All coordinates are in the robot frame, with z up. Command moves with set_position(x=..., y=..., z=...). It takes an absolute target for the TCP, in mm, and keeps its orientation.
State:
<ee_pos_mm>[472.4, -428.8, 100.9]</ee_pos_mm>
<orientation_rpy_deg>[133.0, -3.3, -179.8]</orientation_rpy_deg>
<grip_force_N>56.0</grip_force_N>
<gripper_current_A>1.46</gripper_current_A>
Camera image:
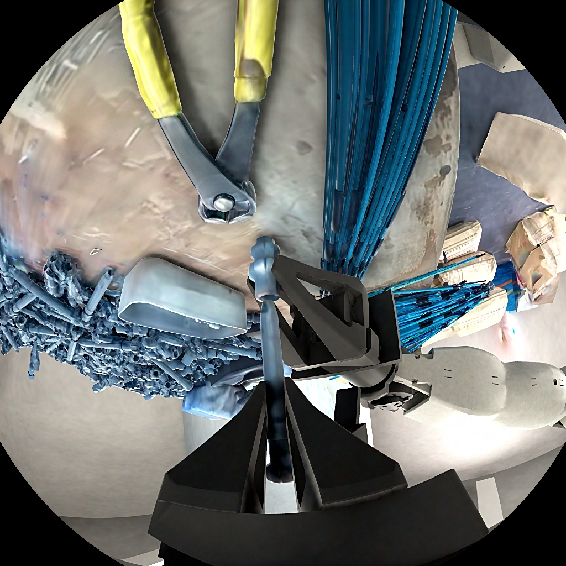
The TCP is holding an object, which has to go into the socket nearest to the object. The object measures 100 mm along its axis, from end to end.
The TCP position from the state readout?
[472.4, -428.8, 100.9]
